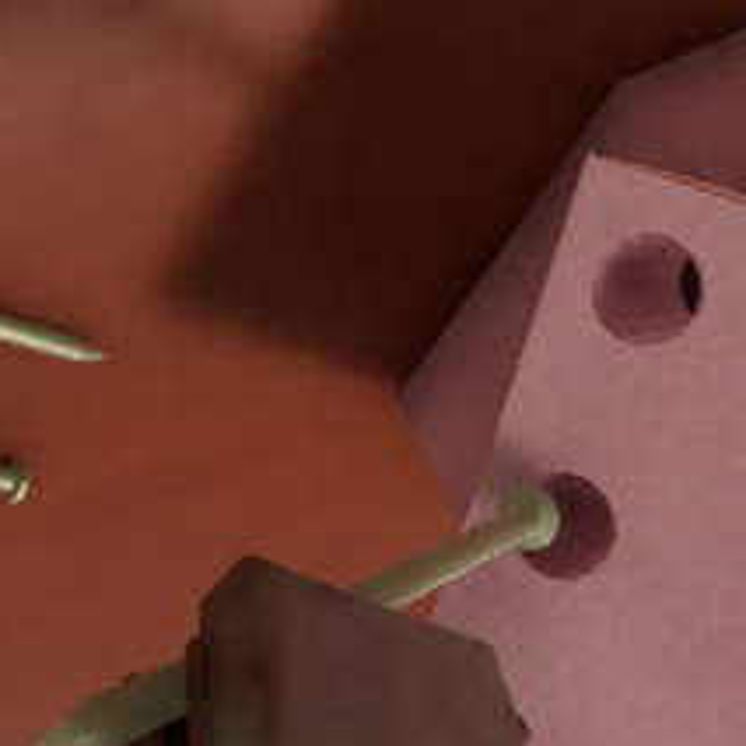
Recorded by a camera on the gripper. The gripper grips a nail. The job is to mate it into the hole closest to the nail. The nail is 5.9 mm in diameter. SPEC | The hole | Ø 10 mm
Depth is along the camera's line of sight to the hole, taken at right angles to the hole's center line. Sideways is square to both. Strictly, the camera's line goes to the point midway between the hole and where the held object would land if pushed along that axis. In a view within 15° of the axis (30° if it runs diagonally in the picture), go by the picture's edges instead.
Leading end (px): (529, 516)
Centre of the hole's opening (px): (562, 526)
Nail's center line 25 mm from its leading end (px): (391, 587)
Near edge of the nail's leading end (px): (556, 502)
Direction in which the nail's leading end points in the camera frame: [0.46, 0.06, 0.88]
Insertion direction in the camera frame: [0.46, 0.08, 0.88]
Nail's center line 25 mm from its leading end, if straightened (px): (392, 580)
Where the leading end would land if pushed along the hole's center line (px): (533, 514)
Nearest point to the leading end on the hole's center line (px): (558, 528)

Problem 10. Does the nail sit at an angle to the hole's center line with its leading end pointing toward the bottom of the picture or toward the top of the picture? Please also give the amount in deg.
1 degree up

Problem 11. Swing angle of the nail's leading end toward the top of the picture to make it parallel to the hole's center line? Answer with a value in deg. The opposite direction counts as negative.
-1

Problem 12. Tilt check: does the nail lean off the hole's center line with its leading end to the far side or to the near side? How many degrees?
1 degree to the near side

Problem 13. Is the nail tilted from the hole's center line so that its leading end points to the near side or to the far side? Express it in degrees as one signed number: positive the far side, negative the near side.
-1

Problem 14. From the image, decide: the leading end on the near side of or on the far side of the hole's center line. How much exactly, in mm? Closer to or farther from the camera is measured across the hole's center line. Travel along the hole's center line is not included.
2 mm to the far side

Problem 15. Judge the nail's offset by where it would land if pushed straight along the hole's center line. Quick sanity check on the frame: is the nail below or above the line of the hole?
Above
